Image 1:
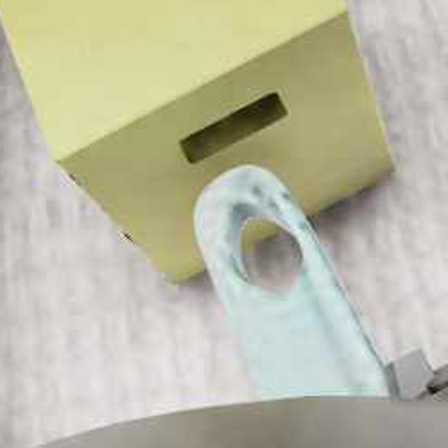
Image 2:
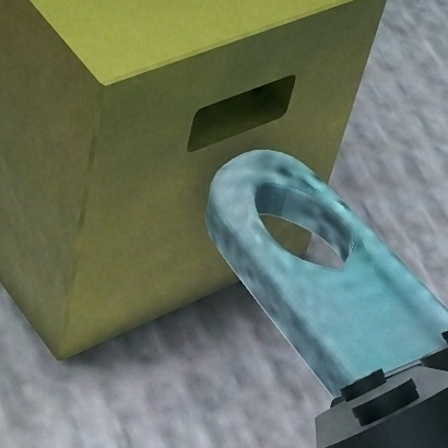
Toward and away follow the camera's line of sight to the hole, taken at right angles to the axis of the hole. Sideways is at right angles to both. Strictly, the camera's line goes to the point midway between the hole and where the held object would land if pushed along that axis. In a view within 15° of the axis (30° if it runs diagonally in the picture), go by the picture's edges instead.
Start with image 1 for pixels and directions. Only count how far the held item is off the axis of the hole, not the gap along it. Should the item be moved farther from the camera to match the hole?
No

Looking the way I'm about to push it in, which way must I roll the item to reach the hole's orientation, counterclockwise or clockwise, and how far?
Clockwise, 3°.

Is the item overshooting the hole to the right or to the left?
left

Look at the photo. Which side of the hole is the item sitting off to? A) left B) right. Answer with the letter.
A

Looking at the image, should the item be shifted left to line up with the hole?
No
